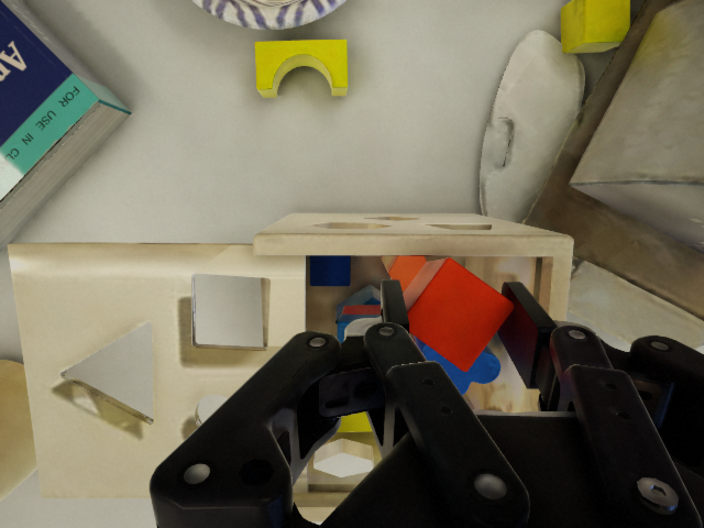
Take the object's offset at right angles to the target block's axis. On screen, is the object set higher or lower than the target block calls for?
lower
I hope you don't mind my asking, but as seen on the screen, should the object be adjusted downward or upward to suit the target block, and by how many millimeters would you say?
Upward, 1 mm
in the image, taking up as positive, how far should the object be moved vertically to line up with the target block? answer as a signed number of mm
+1 mm
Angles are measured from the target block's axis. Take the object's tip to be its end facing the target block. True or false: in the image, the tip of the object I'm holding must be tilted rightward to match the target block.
False
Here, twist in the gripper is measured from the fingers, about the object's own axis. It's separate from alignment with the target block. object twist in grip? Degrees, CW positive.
+35°
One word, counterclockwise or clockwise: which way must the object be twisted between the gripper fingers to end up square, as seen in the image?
counterclockwise
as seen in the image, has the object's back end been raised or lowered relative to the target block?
it's been raised.
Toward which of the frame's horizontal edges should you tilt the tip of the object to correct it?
Toward the top edge
